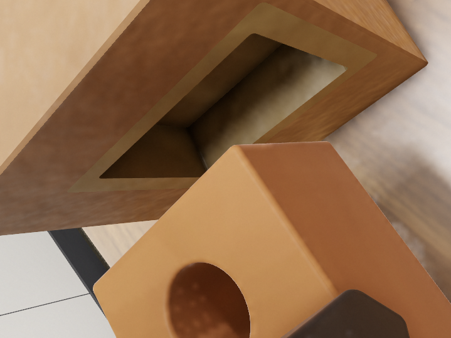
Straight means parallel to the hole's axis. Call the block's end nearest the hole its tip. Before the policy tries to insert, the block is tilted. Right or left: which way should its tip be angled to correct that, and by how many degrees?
Right, 8 degrees
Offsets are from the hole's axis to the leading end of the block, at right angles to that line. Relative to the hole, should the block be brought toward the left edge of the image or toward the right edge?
It should be brought toward the right edge.
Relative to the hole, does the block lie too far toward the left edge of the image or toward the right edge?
It lies too far toward the left edge.
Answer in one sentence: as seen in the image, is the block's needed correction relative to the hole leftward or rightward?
Its needed correction is rightward.
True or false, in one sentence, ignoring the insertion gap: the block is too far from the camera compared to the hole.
True, it is too far from the camera.
